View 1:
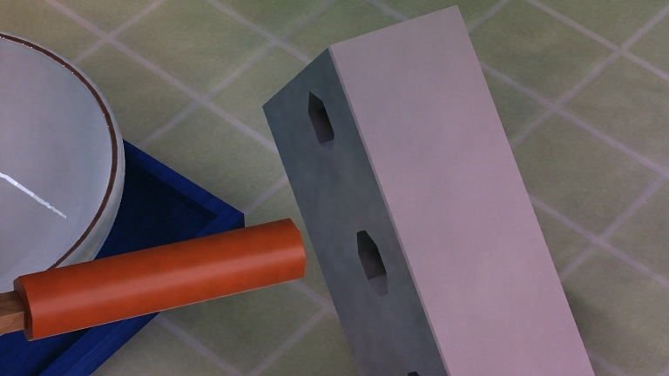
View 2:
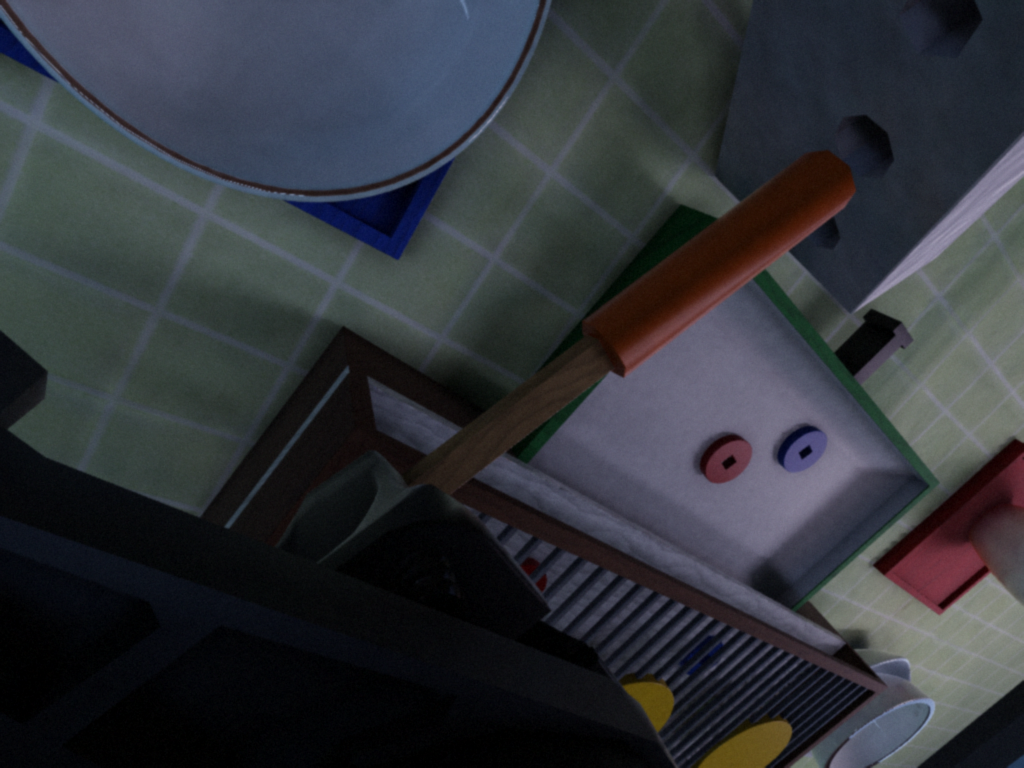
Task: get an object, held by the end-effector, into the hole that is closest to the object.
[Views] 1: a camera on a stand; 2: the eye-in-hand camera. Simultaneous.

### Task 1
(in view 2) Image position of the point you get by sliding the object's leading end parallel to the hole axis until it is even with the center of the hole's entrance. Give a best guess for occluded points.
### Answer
[893, 133]
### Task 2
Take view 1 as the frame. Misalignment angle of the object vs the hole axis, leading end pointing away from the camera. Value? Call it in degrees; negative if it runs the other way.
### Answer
5
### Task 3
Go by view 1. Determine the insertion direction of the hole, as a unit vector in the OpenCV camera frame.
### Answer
[0.91, -0.31, 0.29]
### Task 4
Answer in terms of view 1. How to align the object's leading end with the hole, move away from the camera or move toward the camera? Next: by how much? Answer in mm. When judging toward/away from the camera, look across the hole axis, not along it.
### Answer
away, 5.0 mm
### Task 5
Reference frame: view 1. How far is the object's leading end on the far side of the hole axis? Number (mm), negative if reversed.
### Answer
-5.0
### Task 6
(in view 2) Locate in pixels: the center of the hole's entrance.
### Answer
[862, 147]
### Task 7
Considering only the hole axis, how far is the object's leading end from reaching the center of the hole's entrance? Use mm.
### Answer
20.6 mm
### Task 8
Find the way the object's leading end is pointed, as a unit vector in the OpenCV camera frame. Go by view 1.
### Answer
[0.91, -0.19, 0.37]
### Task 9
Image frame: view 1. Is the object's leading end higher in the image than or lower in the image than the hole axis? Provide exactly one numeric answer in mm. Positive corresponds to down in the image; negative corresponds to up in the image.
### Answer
-10.5
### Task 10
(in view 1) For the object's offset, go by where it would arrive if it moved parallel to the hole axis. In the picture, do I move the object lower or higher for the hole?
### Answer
Move it lower in the picture.
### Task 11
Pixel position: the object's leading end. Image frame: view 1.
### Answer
[294, 248]
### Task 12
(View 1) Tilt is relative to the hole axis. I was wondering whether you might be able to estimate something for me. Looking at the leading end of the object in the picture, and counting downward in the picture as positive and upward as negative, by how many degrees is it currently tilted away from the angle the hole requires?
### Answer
+6°
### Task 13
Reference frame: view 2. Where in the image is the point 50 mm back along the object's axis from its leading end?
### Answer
[677, 292]
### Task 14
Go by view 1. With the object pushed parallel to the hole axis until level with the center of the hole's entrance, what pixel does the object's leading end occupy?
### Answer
[364, 224]
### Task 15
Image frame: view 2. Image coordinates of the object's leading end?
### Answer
[826, 179]
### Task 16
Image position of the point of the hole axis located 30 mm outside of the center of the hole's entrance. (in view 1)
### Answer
[270, 299]
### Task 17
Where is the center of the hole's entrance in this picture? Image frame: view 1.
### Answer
[372, 263]
